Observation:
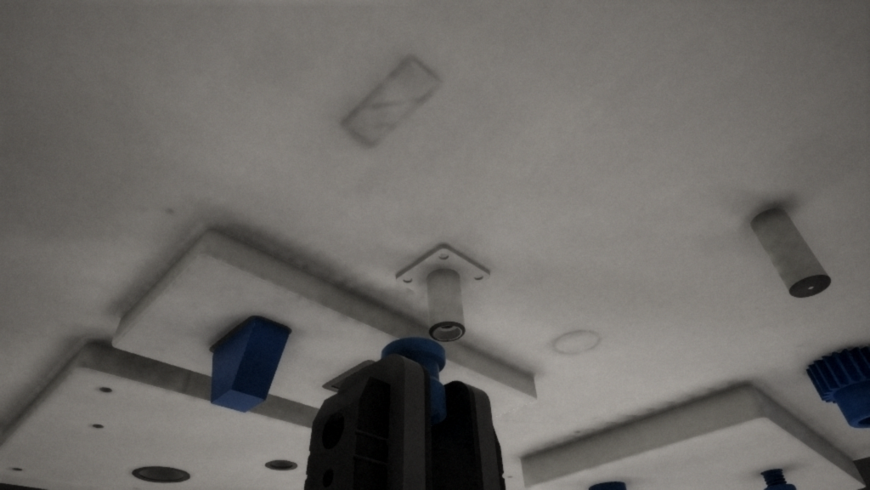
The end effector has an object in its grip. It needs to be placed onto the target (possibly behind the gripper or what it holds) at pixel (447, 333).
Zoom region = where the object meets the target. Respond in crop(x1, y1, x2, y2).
crop(310, 260, 480, 430)
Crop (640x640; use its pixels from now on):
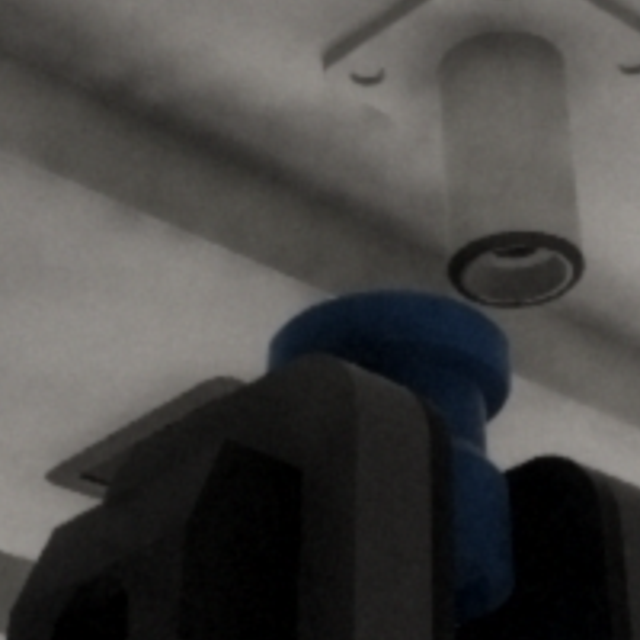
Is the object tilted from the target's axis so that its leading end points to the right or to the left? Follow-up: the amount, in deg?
0 deg
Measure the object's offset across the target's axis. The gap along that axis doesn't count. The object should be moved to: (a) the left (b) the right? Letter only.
b
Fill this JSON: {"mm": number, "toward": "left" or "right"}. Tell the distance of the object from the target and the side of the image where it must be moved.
{"mm": 7.9, "toward": "right"}
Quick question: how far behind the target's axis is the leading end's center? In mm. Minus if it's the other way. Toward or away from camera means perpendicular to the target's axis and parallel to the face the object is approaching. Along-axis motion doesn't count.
1.1
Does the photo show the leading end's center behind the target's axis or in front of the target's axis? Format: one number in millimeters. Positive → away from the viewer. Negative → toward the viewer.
1.1
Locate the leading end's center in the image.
(388, 346)
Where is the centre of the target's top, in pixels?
(516, 275)
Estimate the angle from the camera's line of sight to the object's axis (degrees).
62
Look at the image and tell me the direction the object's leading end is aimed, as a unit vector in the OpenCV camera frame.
[-0.04, -0.77, 0.64]
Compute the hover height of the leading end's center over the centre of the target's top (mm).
3.7
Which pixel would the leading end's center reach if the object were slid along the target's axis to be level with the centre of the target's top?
(387, 291)
